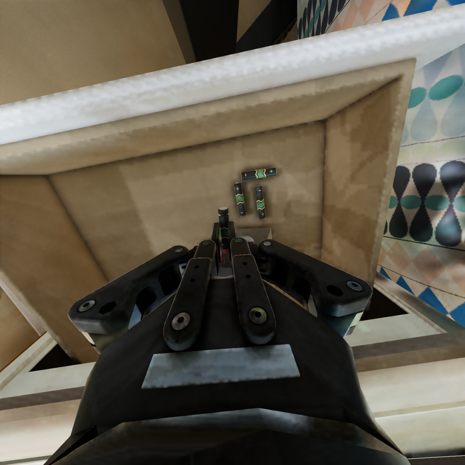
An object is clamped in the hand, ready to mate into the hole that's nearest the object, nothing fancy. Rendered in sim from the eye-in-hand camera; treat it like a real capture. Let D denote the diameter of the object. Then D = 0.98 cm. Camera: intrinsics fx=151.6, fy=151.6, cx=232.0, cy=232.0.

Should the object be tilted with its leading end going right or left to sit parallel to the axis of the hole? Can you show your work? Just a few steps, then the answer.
Leading end at (226,248)
30 mm back along its center line: (224,222)
If it were straight, that would be at (220,221)
The difference has a component of 3.6 px right
At about 1.05 px/mm, that's 3.6 / 1.05 = 3.4 mm
Its tail end leans asin(3.4 / 30) = 7° that way, so its leading end points left
=> Right
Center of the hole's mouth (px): (228,250)
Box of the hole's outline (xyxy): [223, 248, 233, 253]
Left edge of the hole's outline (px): (223,251)
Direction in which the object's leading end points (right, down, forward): [0.05, 0.88, 0.47]
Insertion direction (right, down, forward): [0.18, 0.92, 0.35]
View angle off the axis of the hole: 63°
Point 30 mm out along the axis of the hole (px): (222,223)
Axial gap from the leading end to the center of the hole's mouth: 2.2 mm
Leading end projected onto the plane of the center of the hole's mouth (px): (226,250)
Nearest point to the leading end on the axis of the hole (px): (228,248)
